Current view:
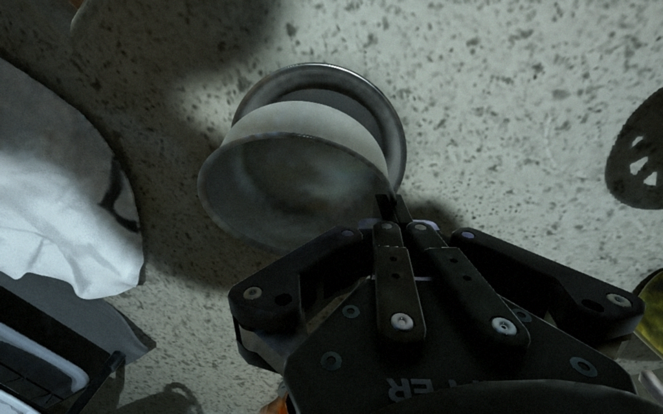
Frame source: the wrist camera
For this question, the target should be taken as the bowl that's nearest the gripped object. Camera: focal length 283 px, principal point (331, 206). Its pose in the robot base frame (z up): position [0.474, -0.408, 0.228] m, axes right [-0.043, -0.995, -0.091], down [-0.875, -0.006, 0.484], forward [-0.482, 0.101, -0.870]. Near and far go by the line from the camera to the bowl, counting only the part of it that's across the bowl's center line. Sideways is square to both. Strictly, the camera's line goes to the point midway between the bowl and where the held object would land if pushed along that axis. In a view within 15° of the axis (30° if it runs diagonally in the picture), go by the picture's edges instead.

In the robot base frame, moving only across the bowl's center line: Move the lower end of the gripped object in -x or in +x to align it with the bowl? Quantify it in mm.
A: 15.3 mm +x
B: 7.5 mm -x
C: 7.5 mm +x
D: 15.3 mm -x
B
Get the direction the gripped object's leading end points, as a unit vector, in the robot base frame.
[0.38, 0.00, -0.92]
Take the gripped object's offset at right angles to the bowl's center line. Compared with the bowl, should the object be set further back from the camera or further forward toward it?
Further back
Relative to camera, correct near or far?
Far
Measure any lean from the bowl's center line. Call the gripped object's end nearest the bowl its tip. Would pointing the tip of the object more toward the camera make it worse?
Yes
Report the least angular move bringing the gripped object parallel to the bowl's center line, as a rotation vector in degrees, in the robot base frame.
[0, 22, 0]
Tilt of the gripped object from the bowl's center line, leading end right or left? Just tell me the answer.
left
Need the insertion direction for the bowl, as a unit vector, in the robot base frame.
[0.00, 0.00, -1.00]
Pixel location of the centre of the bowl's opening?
(315, 162)
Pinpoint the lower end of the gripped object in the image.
(307, 163)
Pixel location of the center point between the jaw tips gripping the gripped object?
(385, 209)
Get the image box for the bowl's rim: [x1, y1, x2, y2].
[232, 69, 402, 231]
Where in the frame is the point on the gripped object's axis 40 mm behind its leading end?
(298, 210)
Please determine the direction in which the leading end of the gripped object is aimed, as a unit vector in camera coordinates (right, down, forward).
[0.07, -0.78, 0.62]
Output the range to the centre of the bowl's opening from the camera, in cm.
21.6 cm
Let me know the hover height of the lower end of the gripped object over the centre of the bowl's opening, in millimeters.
23.6 mm
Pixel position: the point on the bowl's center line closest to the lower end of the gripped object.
(311, 174)
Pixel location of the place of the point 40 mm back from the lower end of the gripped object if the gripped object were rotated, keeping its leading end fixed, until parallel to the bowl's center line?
(294, 189)
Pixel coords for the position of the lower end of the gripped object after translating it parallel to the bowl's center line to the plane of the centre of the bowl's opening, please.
(312, 152)
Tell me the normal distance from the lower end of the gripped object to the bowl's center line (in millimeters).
7.8 mm
